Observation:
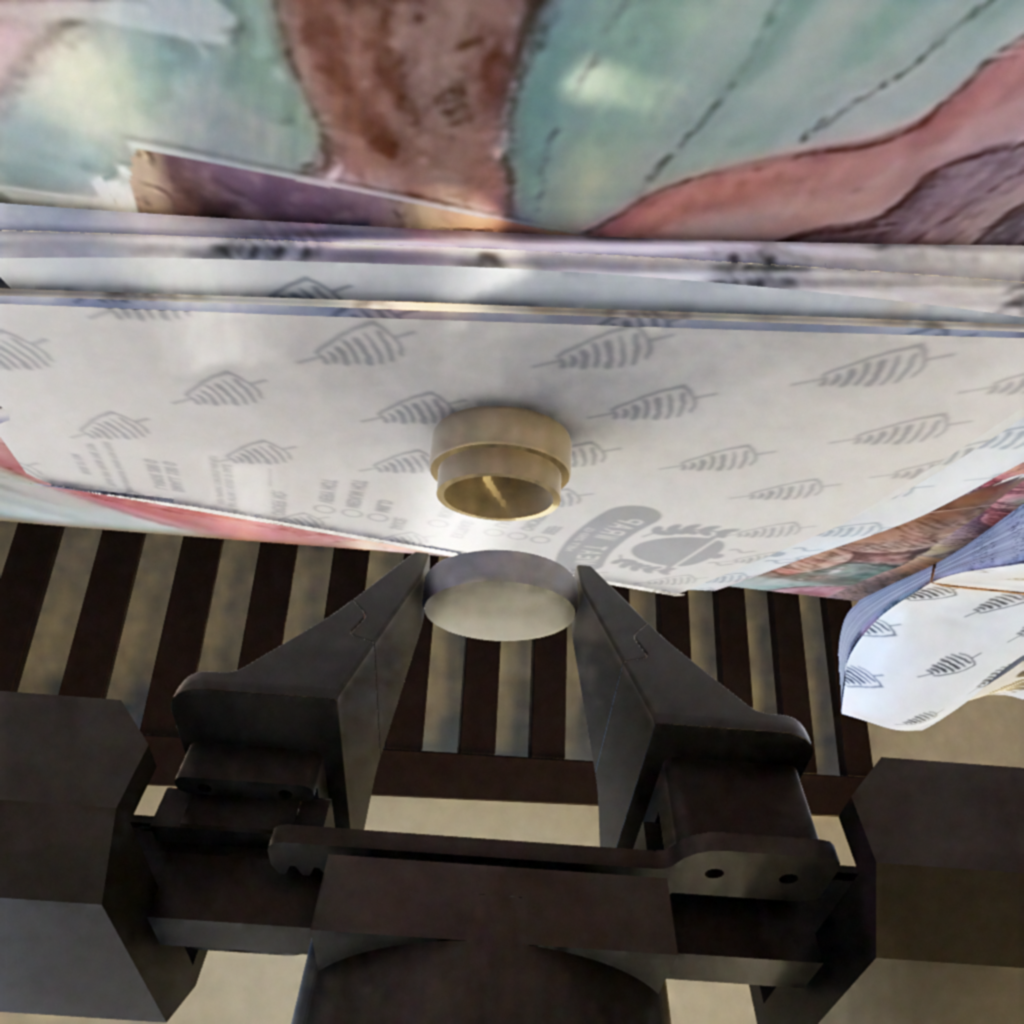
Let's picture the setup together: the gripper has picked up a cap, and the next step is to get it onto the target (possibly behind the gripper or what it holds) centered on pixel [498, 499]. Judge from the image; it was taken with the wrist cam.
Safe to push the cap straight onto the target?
No. Swing the cap's rear end 9° further from the camera, pivoting on its leading end. Move the cap 1.9 mm to the left. Then slide it straight on.
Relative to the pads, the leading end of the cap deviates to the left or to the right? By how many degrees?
2° left
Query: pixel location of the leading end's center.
(500, 584)
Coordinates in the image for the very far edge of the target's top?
(497, 521)
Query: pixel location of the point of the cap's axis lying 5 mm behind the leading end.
(500, 602)
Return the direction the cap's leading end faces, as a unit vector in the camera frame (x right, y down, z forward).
[0.03, -0.86, 0.51]
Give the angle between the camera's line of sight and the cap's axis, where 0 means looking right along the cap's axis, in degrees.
65
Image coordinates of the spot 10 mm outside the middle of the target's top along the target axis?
(496, 533)
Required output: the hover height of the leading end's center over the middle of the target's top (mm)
23.8
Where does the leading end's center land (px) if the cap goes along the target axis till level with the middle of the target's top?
(505, 499)
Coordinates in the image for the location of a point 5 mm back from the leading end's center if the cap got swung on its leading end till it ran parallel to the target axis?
(500, 603)
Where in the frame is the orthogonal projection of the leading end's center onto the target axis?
(493, 584)
